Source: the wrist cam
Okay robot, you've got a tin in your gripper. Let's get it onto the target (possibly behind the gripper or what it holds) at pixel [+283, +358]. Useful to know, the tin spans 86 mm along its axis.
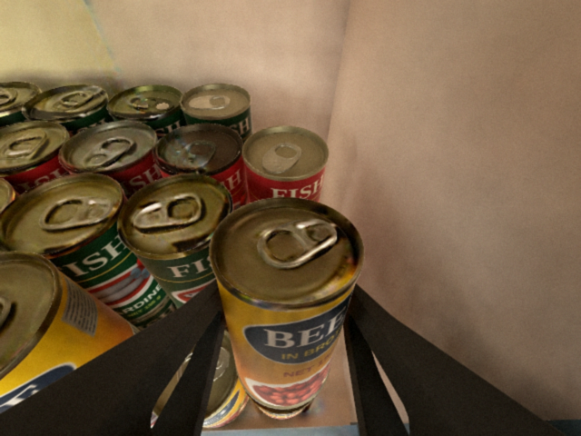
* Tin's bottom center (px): x=283, y=352
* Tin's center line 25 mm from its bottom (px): x=284, y=329
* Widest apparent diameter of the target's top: 100 px
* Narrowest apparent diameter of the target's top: 88 px
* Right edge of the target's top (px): x=327, y=359
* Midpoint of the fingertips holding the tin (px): x=285, y=287
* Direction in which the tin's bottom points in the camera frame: [-0.03, 0.78, 0.62]
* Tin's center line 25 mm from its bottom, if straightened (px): x=283, y=340
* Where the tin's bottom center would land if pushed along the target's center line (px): x=283, y=358

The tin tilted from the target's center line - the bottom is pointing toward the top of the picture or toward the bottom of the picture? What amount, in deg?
12° down

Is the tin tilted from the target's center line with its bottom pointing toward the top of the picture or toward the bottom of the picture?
Down
